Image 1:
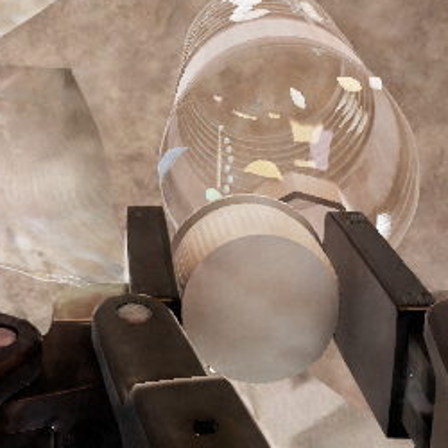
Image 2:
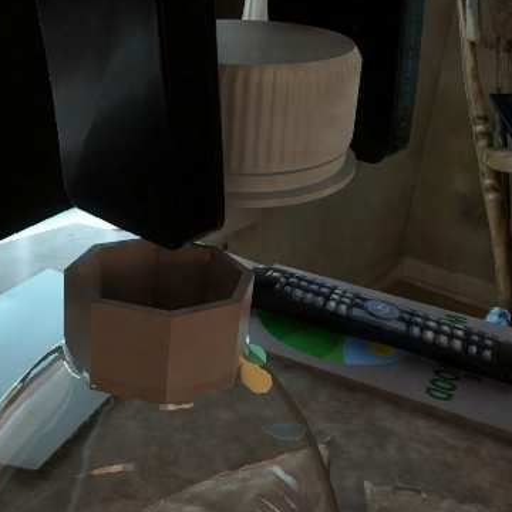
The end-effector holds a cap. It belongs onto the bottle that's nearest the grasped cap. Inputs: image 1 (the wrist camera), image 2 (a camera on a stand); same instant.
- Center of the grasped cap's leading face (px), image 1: (244, 272)
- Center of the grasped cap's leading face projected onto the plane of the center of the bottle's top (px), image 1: (242, 242)
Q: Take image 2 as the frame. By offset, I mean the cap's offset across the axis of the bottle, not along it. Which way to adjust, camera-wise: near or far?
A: Near.
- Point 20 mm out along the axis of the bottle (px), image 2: (172, 115)
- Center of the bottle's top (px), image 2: (162, 270)
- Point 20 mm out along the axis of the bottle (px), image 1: (312, 296)
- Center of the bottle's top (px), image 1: (302, 249)
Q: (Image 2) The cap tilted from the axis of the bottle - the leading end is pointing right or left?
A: Right
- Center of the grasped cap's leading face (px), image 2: (238, 159)
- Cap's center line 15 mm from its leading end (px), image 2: (243, 43)
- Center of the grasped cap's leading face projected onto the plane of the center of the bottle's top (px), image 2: (228, 252)
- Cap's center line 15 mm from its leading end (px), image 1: (259, 308)
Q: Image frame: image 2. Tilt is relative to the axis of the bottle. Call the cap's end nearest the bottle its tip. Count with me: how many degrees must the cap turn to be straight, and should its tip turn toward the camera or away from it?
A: 8 degrees, toward the camera.
